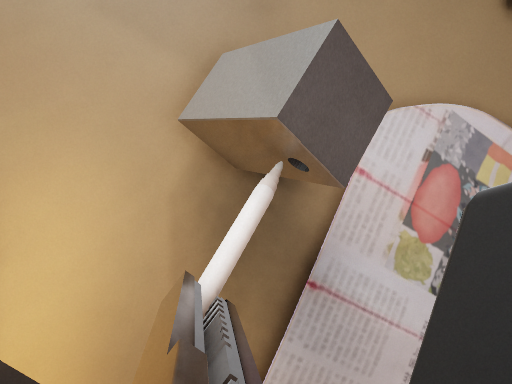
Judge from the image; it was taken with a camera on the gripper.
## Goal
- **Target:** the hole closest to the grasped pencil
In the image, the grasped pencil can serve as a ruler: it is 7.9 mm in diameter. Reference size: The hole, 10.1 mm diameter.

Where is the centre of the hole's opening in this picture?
(298, 164)
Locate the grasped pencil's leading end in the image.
(281, 162)
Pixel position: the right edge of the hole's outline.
(308, 171)
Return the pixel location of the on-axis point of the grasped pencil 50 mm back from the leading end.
(225, 259)
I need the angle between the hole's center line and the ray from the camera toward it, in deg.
71 degrees
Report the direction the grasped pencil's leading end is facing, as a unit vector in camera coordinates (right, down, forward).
[0.43, -0.71, 0.56]
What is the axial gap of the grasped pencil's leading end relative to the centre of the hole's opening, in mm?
2.5 mm
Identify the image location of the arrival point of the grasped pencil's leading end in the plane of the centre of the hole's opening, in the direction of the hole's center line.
(284, 157)
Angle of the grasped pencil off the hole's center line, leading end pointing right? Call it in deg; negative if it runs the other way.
-1
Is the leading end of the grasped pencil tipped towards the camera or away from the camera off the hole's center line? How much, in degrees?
Away, 22 degrees
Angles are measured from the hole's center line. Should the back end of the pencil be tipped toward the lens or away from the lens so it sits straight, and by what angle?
Away from the lens, 22°
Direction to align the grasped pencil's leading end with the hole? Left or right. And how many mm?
Right, 6.5 mm
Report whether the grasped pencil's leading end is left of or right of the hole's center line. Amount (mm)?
Left, 6.5 mm
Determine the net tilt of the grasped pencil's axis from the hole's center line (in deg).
22 degrees
